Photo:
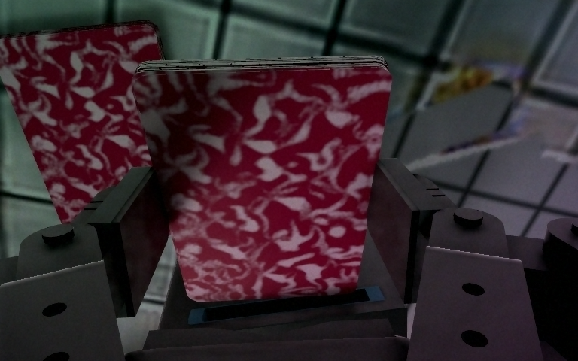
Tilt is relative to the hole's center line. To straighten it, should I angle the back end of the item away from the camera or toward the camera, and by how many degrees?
Away from the camera, 14 degrees
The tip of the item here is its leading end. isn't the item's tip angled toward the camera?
no
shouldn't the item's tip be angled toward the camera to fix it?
yes
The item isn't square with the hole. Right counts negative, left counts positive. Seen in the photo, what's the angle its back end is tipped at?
-5°
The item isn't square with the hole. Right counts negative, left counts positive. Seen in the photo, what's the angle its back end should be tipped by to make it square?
5°
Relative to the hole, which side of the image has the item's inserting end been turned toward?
Left
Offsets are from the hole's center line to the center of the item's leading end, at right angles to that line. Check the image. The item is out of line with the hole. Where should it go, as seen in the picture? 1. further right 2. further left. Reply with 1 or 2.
1
